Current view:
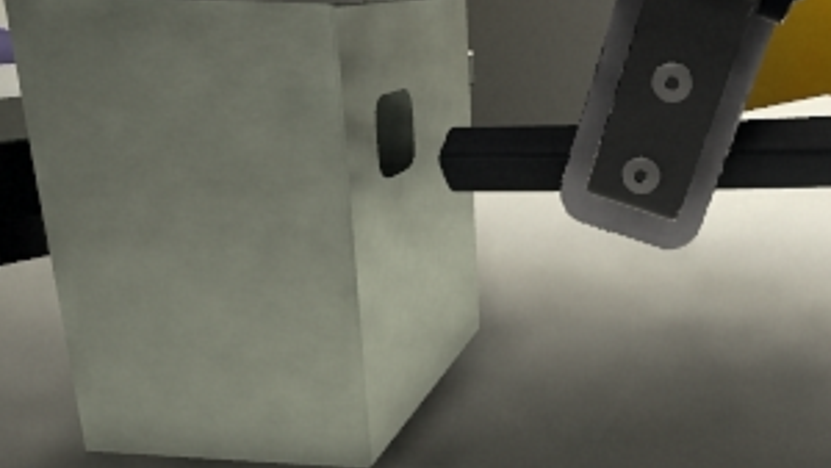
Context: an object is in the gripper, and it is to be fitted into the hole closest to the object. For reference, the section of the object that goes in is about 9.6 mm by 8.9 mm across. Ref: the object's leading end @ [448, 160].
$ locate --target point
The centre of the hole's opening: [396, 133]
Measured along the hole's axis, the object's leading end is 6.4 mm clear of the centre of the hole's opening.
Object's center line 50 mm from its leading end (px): [757, 152]
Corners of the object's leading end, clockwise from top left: [448, 122], [461, 161], [449, 198], [434, 158]
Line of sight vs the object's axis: 70°
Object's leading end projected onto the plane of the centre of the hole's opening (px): [409, 158]

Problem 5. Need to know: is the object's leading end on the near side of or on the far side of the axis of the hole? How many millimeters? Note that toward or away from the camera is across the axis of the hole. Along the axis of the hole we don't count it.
Far side, 6 mm

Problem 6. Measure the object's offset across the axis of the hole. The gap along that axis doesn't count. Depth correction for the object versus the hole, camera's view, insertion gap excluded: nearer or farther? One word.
nearer

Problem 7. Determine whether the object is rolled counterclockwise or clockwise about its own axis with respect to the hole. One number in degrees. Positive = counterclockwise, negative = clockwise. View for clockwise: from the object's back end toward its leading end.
29

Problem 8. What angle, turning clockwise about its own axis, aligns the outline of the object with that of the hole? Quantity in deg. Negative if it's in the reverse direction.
29

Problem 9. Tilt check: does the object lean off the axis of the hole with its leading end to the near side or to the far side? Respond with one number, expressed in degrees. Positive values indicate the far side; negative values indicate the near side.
0

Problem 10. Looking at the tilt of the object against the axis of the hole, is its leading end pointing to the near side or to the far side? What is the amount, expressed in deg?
0°

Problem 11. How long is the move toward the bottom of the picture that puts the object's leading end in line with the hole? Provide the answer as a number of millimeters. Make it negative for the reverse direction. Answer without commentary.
-4

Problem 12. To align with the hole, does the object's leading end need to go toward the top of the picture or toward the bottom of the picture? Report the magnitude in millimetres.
Up, 4 mm

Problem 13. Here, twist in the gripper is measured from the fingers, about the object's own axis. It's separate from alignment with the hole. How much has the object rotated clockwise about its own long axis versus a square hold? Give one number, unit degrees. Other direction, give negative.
-23

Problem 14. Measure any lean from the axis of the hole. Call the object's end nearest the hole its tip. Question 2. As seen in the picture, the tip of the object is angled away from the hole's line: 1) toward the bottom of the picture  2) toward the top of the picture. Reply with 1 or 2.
1

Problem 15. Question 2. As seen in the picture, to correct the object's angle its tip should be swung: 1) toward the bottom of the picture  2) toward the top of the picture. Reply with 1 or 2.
2
